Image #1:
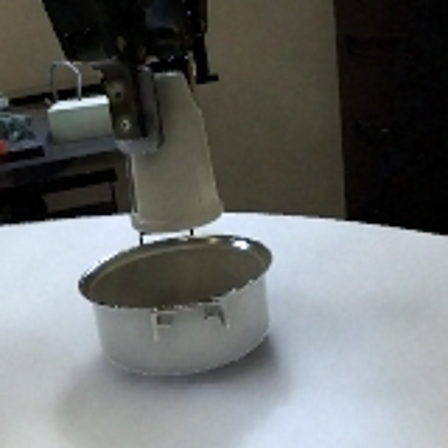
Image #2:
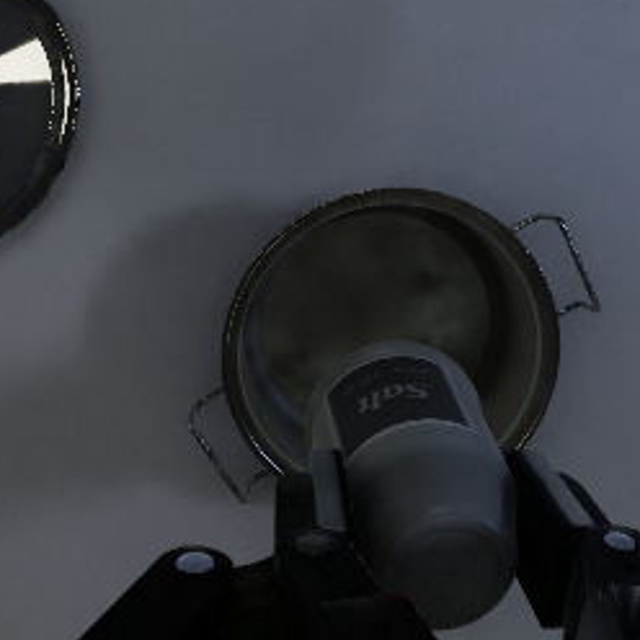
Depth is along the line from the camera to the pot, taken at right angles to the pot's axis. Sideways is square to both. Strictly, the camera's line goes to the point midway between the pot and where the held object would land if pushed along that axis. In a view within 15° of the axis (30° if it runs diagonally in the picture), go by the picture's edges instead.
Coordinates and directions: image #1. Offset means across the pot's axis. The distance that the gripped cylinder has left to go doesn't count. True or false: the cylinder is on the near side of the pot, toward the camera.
True

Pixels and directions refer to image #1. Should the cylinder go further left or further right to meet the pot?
left

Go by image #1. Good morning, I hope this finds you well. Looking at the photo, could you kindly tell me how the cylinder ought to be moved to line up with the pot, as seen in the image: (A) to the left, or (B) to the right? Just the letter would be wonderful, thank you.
A

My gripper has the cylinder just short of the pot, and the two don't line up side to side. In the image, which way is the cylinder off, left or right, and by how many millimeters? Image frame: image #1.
Right, 5.1 mm
